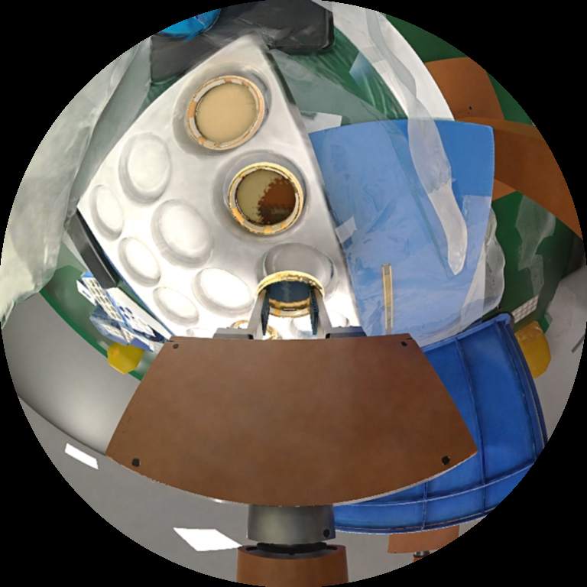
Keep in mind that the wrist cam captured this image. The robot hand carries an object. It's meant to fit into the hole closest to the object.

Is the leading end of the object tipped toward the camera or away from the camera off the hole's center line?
Toward
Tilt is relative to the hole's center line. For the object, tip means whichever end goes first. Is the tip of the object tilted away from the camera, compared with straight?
No
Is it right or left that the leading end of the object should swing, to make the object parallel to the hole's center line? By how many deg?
Right, 8.5°
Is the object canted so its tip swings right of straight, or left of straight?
Left
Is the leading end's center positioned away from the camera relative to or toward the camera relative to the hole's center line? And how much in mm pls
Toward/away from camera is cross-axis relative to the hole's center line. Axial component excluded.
Away, 6.1 mm
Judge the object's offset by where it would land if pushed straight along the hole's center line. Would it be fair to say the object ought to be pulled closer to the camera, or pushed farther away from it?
pulled
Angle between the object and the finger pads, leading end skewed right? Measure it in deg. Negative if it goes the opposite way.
-0.2
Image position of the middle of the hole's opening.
(296, 280)
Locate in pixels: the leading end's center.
(289, 292)
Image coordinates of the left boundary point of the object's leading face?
(256, 290)
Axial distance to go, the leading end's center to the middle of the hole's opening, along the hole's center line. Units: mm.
13.2 mm
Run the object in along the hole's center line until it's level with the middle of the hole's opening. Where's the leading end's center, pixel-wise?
(291, 283)
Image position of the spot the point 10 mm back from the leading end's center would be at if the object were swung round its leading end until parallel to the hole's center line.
(288, 299)
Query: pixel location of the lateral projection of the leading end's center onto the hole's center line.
(295, 288)
